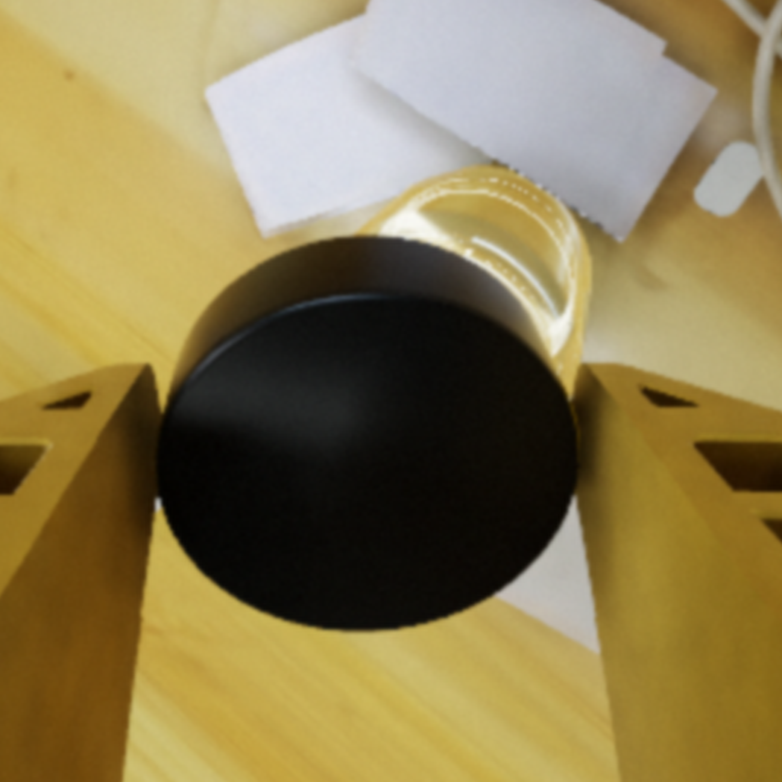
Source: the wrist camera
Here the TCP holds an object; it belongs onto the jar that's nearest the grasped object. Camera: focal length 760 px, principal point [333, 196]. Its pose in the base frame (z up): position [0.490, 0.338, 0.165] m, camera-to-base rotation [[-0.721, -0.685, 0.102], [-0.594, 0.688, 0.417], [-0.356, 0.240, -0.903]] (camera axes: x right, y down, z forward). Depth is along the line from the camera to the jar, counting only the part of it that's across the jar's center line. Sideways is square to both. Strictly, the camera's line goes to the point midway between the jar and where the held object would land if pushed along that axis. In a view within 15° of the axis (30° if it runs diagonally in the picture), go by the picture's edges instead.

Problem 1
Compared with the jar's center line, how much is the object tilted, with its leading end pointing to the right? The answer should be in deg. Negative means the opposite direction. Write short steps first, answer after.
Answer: Leading end at [362, 404]
10 mm back along its center line: [367, 459]
If it were straight, that would be at [334, 446]
The difference has a component of 34.7 px to the right
At about 8.66 px/mm, that's 34.7 / 8.66 = 4.0 mm
Its tail end leans asin(4.0 / 10) = 24° that way, so its leading end points to the left
Answer: -24
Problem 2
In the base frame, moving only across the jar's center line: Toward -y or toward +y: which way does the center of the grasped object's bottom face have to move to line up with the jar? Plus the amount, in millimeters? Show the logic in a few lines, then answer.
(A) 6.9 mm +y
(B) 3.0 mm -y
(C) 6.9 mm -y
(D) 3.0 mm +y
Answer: Move to the right ≈ 4.7 mm, along [-0.97, -0.23, 0.00]
Move further from the camera ≈ 8.2 mm, along [-0.23, 0.97, 0.00]
y: 4.7 × -0.23 + 8.2 × 0.97 = 6.9 mm
Answer: A
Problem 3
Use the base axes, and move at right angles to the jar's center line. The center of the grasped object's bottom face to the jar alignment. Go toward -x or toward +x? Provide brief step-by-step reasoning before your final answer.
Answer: Move to the right ≈ 4.7 mm, along [-0.97, -0.23, 0.00]
Move further from the camera ≈ 8.2 mm, along [-0.23, 0.97, 0.00]
x: 4.7 × -0.97 + 8.2 × -0.23 = -6.4 mm
Answer: -x
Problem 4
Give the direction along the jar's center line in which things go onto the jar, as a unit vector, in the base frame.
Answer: [0.00, 0.00, -1.00]
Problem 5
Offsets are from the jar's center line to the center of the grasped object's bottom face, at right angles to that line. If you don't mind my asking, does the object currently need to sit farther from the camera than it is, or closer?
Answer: farther
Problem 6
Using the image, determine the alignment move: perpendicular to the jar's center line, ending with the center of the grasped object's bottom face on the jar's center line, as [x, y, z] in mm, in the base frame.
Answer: [-6.5, 6.9, 0.0]
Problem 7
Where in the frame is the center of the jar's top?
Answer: [418, 374]
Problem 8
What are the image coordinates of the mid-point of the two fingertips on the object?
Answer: [364, 387]
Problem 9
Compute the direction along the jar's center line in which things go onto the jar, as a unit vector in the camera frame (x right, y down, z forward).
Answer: [0.36, -0.24, 0.90]
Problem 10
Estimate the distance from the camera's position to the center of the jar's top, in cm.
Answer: 13.0 cm
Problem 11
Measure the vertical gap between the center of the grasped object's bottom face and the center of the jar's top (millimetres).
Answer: 27.7
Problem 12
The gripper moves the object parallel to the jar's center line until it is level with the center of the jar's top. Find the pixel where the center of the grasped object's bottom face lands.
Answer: [416, 321]
